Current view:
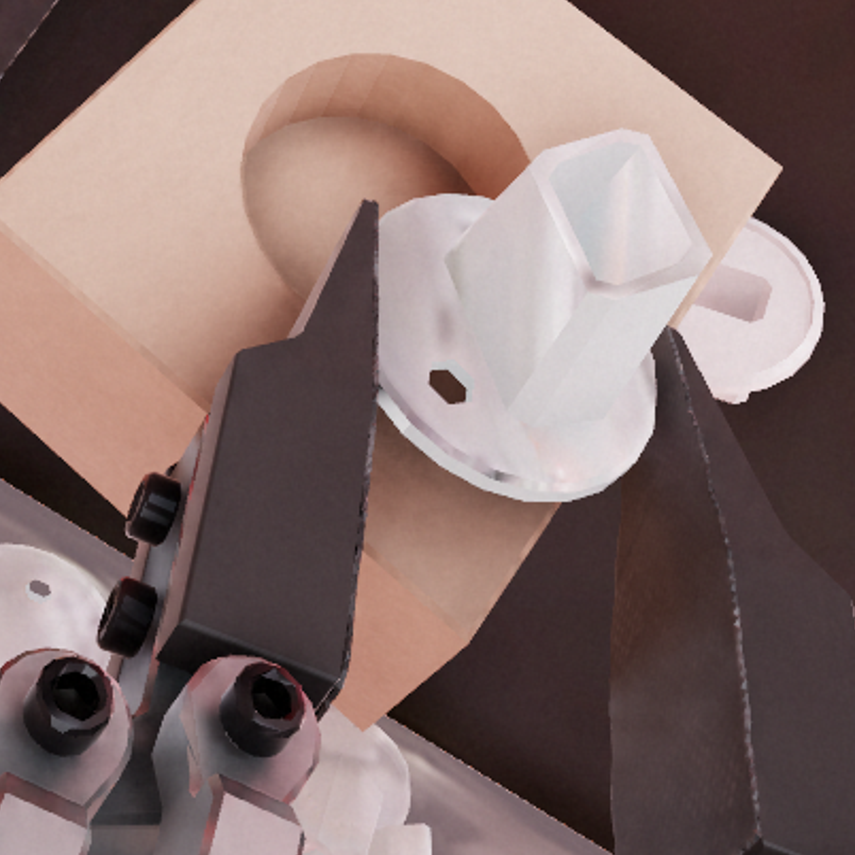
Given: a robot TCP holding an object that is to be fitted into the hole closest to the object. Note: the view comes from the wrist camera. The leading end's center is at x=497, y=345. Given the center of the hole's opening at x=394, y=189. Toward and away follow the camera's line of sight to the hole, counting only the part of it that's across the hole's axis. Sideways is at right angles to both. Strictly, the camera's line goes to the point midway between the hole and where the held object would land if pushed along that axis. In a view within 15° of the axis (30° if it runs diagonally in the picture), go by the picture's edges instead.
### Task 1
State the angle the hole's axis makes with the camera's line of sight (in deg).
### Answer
32

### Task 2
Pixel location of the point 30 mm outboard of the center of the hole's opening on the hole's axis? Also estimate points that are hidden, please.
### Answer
x=481, y=45

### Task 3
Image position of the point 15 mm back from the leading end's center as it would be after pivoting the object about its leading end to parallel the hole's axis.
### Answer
x=549, y=282

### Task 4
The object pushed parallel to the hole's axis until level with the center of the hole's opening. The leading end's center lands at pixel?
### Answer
x=472, y=375

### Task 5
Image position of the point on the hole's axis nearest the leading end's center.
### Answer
x=414, y=155

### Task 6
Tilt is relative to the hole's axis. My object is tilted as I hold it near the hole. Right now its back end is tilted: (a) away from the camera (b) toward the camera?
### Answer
a

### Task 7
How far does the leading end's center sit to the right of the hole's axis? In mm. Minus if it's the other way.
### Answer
17.9

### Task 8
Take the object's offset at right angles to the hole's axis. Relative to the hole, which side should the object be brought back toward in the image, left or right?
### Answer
Left

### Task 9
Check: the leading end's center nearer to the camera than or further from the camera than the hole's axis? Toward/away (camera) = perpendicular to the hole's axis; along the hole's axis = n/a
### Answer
Nearer

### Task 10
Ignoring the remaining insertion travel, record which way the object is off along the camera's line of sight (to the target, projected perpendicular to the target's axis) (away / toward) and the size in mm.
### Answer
Toward, 12.3 mm

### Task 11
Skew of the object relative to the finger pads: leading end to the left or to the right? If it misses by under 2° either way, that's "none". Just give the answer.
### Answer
none
